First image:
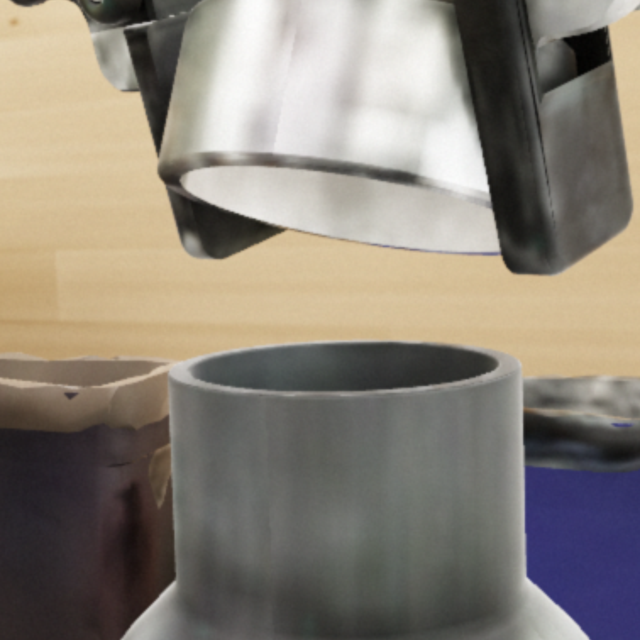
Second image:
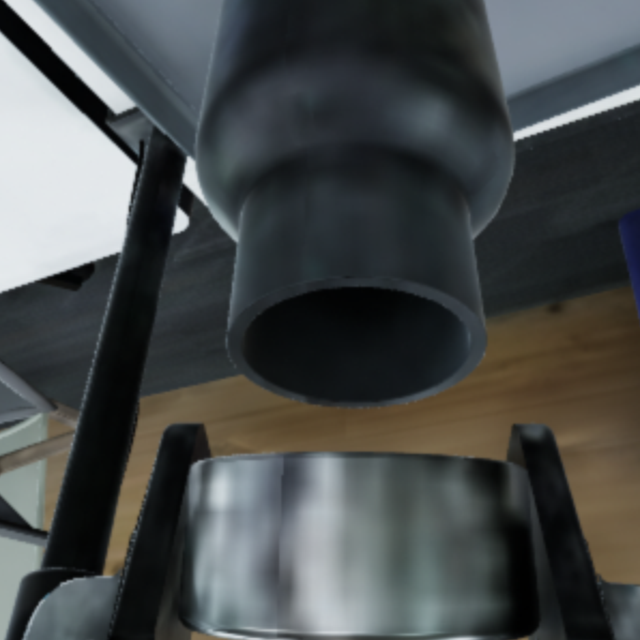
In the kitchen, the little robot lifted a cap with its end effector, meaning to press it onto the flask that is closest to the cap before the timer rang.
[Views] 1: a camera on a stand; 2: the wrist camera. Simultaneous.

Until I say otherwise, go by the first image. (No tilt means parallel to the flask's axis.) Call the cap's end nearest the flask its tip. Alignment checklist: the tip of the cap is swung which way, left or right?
left
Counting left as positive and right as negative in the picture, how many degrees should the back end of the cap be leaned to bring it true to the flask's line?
12°
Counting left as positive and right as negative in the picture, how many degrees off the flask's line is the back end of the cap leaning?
-12°
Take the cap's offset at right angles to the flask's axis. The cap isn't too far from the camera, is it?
Yes, it is.
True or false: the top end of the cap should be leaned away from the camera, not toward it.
False
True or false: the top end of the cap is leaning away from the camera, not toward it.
True
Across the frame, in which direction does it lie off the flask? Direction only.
right
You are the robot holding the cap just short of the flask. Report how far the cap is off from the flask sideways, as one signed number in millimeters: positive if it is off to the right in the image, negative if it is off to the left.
+2.5 mm
